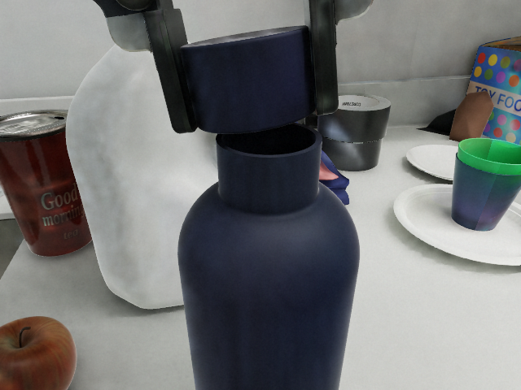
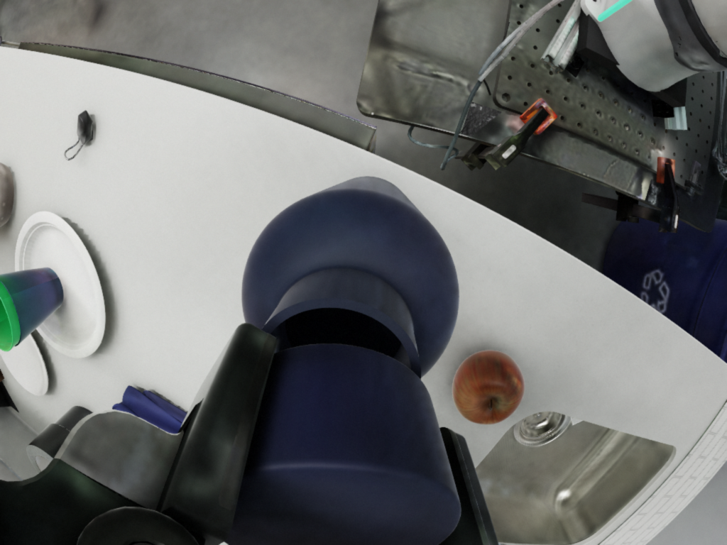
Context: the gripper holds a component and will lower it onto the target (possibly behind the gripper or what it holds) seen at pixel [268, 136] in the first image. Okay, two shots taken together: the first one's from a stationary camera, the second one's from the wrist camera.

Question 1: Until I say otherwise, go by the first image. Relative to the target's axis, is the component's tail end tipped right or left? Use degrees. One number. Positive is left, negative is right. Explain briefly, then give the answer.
Leading end at [256, 115]
20 mm back along its center line: [247, 55]
If it were straight, that would be at [256, 55]
The difference has a component of 8.8 px left
At about 3.04 px/mm, that's 8.8 / 3.04 = 2.9 mm
Its tail end leans asin(2.9 / 20) = 8° that way, so its leading end points right
=> 8
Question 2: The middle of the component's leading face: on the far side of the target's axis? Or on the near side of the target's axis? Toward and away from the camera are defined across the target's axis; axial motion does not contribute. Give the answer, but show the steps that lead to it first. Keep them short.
The first image: leading end at [256, 115], target at [268, 136]
The second image: leading end at [330, 422], target at [334, 378]
Let g be the gap along the axis, d the offset away from the first image's camera, and s the offset to the right in the first image
s ≈ -4.3 mm
In the first image it looks 7.3 mm out along the axis: 0.94 g + 0.34 d + 0.01 s = 7.3
In the second image it looks 9.4 mm out along the axis: 0.57 g + 0.75 d - 0.34 s = 9.4
Solving: g = 5.5 mm, d = 6.4 mm
=> far side
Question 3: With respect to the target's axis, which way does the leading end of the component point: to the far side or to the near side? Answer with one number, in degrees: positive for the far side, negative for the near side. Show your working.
If it were straight, the component would be seen about 73° from end-on
It's seen about 76° from end-on
Its tail end leans 76 - 73 = 3° to the far side, so its leading end points to the near side
=> -3
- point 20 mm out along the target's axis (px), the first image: [269, 76]
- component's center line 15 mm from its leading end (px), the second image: [329, 481]
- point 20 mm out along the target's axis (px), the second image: [320, 444]
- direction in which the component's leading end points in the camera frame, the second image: [-0.05, -0.40, 0.91]
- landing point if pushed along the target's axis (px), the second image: [333, 406]
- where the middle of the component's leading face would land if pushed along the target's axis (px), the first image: [256, 130]
